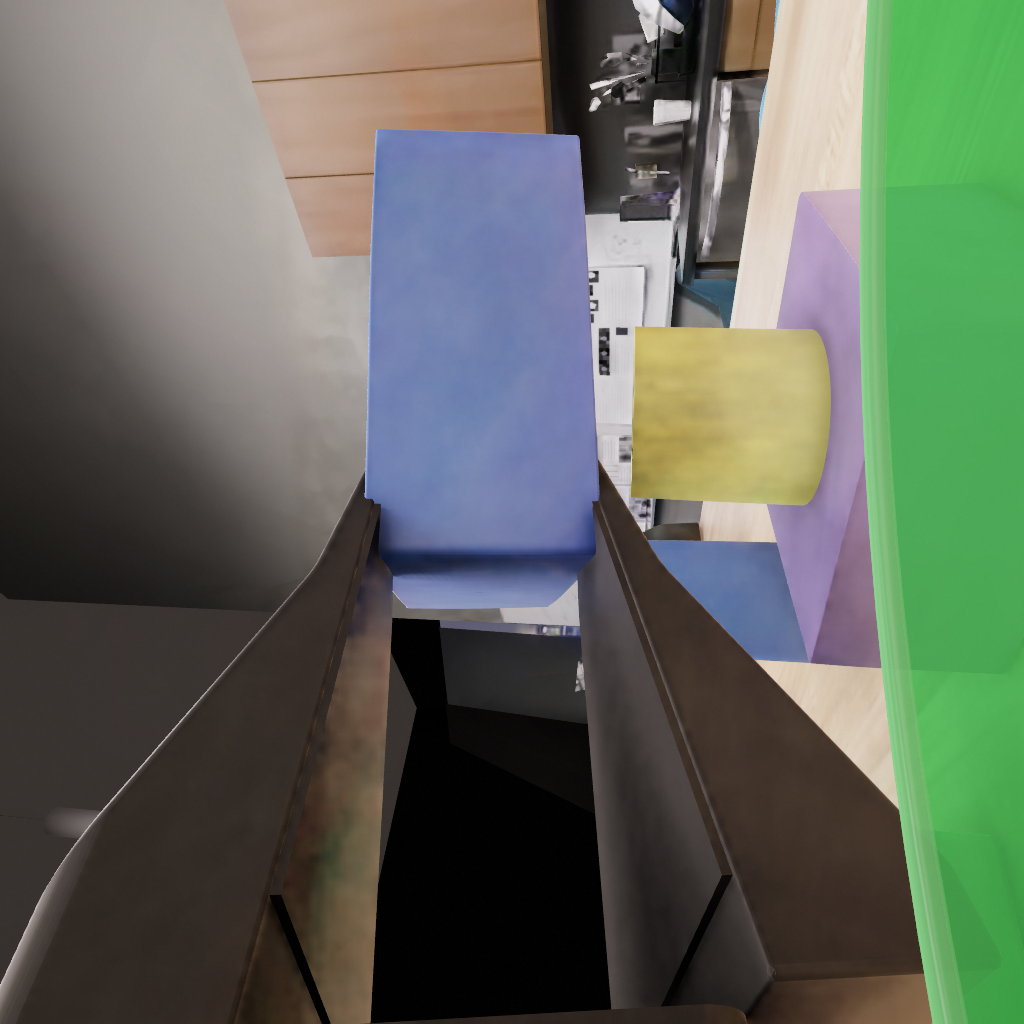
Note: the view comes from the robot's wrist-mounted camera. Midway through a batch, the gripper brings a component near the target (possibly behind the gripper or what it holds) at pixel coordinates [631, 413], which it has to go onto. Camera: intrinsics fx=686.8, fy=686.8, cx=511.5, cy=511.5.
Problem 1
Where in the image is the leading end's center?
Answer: [562, 413]
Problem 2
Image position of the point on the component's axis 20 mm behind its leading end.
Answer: [470, 413]
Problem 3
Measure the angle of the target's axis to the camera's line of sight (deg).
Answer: 89
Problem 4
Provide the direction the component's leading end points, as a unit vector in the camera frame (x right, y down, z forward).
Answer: [1.00, -0.01, 0.07]
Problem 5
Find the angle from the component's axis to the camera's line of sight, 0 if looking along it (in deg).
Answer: 82
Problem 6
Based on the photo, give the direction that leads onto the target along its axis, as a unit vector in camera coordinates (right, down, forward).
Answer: [0.99, 0.02, -0.16]
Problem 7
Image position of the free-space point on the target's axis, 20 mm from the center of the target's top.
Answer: [544, 413]
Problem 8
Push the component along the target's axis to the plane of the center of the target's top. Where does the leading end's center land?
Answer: [632, 412]
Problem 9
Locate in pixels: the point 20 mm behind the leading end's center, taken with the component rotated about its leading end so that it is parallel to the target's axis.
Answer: [472, 413]
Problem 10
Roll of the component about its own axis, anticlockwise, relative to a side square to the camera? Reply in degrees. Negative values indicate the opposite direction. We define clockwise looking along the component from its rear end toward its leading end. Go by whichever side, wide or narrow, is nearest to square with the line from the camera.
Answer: 22
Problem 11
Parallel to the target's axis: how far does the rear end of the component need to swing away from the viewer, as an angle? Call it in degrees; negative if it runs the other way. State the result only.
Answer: 13
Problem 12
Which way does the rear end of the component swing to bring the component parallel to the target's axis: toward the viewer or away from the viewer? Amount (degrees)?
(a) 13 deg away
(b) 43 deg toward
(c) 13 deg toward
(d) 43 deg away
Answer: a
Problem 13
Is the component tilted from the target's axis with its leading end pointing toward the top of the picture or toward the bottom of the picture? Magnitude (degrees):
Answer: 0 deg
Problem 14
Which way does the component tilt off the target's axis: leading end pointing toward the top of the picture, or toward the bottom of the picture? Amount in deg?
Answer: 0 deg
